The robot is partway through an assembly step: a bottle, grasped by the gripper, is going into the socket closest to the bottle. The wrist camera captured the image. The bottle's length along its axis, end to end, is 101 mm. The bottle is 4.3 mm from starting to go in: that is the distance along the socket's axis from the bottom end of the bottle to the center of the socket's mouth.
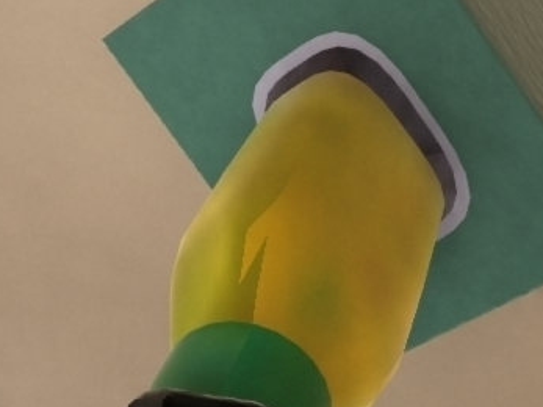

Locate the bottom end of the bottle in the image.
[355, 160]

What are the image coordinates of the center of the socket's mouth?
[359, 150]

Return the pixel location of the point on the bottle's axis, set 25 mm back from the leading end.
[316, 246]

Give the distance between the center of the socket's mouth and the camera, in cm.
17.3 cm

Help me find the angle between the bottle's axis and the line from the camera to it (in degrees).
28°

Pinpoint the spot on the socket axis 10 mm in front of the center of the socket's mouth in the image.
[341, 178]

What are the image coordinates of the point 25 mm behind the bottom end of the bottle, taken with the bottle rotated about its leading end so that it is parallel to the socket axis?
[303, 237]

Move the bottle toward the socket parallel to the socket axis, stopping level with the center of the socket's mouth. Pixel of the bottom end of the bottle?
[363, 148]

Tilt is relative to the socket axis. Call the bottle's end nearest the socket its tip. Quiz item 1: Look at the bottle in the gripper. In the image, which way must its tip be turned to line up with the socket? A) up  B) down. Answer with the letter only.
B

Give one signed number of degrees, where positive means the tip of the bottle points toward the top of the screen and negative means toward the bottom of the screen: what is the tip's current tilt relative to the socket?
2

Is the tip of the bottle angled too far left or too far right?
Too far left
